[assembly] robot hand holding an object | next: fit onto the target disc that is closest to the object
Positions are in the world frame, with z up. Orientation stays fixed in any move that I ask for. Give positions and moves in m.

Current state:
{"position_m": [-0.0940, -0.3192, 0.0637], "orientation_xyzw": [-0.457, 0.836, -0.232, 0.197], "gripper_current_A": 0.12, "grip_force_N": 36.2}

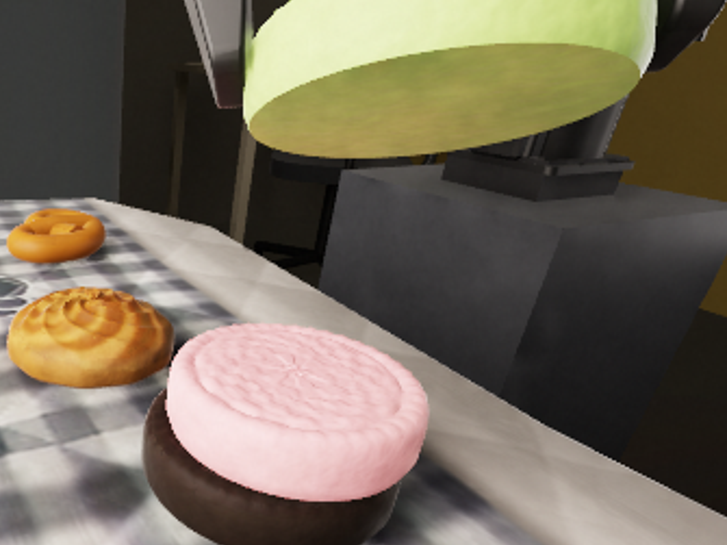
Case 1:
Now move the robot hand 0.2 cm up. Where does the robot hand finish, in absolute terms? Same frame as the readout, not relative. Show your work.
Now at [-0.0940, -0.3192, 0.0637]
Move by [0.0000, 0.0000, 0.0020]
x: -0.0940 + 0.0000 = -0.0940
y: -0.3192 + 0.0000 = -0.3192
z: 0.0637 + 0.0020 = 0.0657
Answer: [-0.0940, -0.3192, 0.0657]
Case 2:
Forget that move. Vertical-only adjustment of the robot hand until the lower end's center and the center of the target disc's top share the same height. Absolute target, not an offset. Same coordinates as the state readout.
[-0.0940, -0.3192, 0.0254]
